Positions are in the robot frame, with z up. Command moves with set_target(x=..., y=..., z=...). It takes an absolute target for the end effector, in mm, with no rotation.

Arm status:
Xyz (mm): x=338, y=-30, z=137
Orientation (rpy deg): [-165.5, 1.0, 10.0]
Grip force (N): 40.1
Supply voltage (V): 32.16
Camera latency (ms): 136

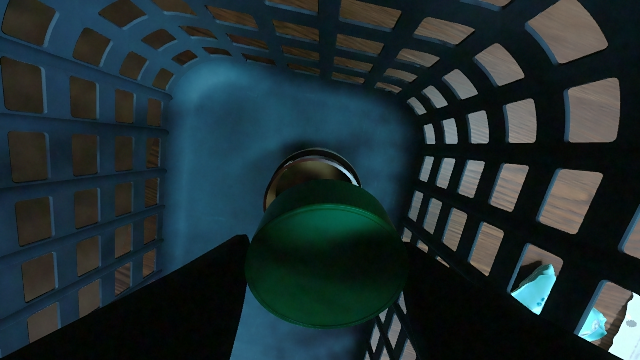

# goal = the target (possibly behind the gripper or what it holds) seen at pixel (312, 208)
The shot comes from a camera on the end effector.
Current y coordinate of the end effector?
-30 mm
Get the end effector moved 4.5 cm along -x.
set_target(x=293, y=-30, z=137)
